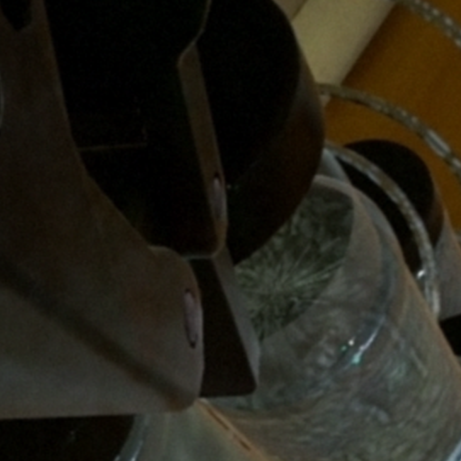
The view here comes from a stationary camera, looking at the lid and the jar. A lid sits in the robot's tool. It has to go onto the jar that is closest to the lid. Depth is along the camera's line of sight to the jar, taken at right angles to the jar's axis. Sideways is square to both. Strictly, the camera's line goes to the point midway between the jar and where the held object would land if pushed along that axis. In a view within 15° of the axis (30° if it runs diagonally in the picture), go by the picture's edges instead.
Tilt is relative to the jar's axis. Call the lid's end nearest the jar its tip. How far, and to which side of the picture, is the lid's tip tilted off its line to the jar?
5° to the left
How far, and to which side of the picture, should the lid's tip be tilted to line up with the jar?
5° to the right
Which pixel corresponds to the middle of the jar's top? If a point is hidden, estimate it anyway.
(265, 283)
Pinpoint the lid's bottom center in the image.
(168, 159)
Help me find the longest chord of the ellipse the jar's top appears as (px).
266 px
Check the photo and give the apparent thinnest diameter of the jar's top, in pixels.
209 px
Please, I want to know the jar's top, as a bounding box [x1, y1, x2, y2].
[147, 170, 393, 404]
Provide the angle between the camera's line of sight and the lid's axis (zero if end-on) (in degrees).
45°
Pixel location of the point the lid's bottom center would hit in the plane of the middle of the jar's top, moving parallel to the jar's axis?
(266, 288)
